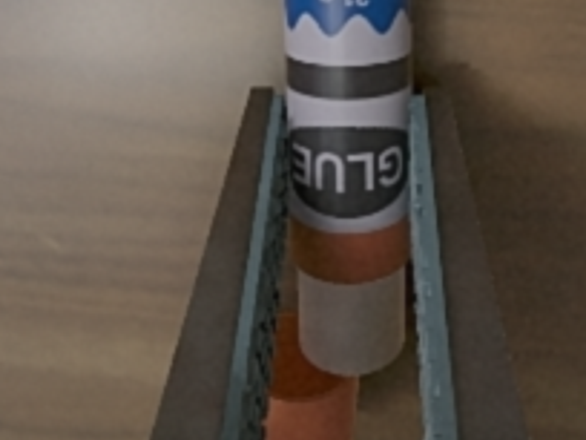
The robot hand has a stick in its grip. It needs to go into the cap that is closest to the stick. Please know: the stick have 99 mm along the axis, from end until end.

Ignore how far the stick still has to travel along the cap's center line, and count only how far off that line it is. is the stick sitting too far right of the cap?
yes

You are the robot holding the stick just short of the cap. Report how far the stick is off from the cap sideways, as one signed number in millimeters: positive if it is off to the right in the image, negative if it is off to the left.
+10.9 mm

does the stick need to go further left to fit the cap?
yes

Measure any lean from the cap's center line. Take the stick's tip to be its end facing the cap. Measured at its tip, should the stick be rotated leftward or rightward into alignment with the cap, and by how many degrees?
Leftward, 5°

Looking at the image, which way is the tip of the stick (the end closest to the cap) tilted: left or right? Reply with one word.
right

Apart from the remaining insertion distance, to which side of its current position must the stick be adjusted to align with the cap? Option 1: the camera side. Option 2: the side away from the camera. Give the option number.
1

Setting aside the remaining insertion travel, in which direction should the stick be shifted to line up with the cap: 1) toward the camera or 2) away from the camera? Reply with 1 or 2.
1
